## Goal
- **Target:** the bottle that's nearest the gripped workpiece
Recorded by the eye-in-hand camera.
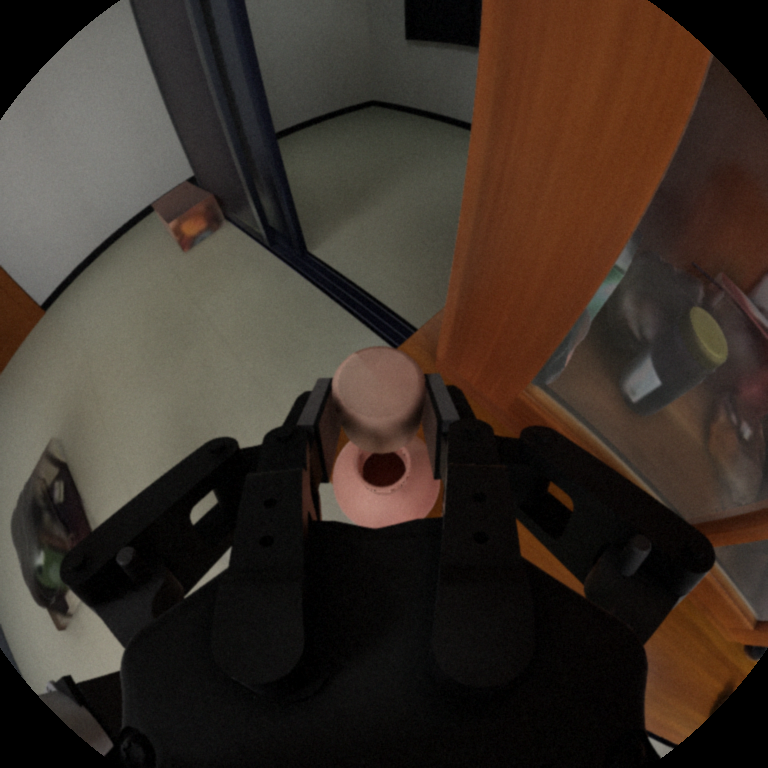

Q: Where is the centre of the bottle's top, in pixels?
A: (382, 462)
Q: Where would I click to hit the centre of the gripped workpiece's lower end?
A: (381, 415)
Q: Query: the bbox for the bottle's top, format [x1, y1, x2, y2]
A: [353, 434, 411, 490]
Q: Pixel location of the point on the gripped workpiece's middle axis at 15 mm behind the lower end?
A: (379, 398)
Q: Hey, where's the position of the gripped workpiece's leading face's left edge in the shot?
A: (341, 415)
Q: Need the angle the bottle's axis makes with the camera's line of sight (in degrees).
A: 12
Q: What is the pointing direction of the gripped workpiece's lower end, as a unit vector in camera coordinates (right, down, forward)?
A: [0.03, 0.51, 0.86]
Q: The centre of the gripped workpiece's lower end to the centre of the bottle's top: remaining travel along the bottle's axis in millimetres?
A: Can't tell exactly from nearly end-on: roughly 32 to 50 mm. A look from the side would settle it.
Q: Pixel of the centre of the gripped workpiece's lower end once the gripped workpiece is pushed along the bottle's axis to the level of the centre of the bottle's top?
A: (384, 439)
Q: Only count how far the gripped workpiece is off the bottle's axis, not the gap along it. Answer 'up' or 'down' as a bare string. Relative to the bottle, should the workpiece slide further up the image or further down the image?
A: down
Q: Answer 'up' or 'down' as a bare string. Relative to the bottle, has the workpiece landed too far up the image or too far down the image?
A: up
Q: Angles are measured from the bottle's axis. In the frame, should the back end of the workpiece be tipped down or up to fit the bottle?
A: down
